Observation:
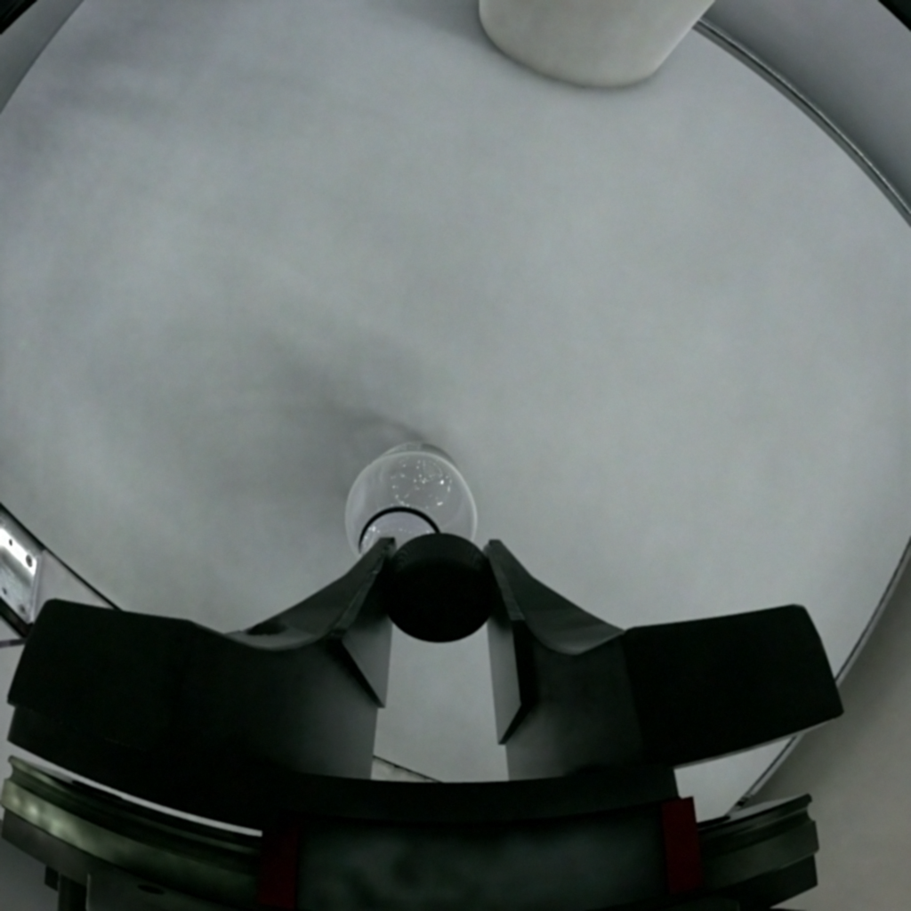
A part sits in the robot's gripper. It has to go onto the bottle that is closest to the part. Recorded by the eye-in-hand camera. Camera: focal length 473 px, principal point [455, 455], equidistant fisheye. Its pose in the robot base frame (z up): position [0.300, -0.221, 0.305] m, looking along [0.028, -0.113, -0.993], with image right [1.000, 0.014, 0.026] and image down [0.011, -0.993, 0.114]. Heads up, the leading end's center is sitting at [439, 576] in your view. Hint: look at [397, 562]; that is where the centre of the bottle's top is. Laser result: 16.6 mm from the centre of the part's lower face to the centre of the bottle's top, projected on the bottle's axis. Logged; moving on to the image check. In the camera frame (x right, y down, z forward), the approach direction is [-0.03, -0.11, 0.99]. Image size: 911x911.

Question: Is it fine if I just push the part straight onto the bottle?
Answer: No. Swing the part's tail end 14° to the near side, pivoting on its leading end. Shift the part 13.4 mm left and 3.8 mm to the far side. Then slide it straight on.
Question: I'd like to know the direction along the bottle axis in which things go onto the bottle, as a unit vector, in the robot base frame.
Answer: [0.00, 0.00, -1.00]
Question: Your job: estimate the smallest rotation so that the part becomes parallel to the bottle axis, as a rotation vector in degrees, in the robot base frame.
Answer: [-14, 0, 0]
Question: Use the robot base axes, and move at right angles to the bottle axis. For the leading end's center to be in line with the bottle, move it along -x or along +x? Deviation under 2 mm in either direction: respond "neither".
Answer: -x
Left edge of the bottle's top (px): [360, 556]
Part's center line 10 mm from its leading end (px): [438, 596]
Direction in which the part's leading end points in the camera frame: [-0.01, -0.36, 0.93]
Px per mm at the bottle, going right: 3.1
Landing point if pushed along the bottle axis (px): [439, 557]
